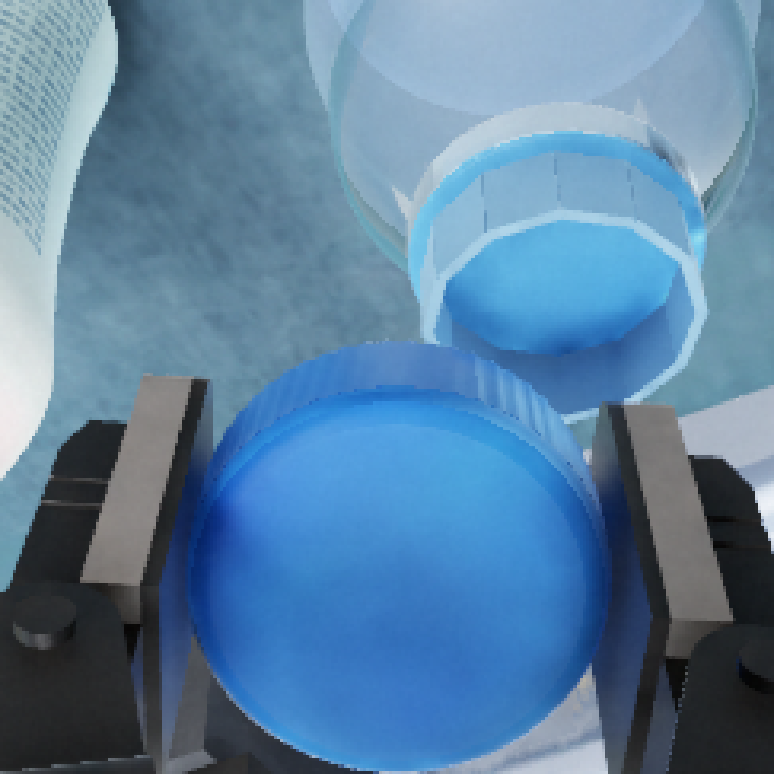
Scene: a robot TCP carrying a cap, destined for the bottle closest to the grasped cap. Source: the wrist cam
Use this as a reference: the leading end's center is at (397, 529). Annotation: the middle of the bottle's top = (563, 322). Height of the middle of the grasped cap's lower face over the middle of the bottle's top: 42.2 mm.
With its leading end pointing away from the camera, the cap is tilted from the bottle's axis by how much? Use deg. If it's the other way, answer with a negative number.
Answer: 23.8

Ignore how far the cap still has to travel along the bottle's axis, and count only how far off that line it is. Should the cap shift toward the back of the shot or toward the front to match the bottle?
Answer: Toward the back

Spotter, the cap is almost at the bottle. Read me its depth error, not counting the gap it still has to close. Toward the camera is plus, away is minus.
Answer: +11 mm

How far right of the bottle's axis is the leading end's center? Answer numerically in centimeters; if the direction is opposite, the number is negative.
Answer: -2.0
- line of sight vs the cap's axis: 24.2°
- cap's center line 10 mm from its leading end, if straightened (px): (397, 607)
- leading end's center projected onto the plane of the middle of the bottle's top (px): (394, 265)
